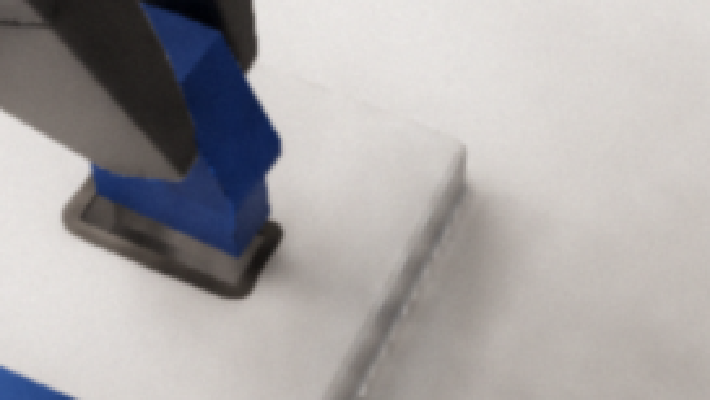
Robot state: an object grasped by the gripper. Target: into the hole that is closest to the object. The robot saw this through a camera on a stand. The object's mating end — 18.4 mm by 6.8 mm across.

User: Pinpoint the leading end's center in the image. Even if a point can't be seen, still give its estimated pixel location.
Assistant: (183, 203)

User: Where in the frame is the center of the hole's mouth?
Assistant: (172, 227)

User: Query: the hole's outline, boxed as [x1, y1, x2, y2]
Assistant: [77, 169, 267, 286]

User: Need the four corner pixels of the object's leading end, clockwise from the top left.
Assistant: (130, 150), (271, 213), (238, 258), (96, 193)

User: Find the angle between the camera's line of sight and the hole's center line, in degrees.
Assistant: 33 degrees

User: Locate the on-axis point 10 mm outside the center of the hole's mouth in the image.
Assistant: (167, 174)

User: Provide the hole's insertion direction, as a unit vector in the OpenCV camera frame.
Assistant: [-0.01, 0.64, 0.77]

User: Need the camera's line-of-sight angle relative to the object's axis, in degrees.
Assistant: 37 degrees

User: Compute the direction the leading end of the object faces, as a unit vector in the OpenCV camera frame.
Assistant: [0.06, 0.67, 0.74]

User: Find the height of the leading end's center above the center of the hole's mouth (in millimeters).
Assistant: 2.4 mm

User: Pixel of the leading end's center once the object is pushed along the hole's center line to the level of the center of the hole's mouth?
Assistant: (184, 215)

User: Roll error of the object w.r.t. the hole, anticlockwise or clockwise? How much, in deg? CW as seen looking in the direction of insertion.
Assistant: clockwise, 5 degrees

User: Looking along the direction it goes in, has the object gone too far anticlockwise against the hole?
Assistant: No

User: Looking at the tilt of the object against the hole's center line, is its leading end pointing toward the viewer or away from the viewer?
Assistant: toward

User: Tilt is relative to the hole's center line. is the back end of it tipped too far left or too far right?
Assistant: left

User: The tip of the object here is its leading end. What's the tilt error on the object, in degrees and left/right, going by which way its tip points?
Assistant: 4° right

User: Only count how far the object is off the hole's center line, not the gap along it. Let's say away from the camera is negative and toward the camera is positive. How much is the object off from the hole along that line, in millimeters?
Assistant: -1.4 mm

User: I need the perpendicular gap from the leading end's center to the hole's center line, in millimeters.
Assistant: 2.0 mm
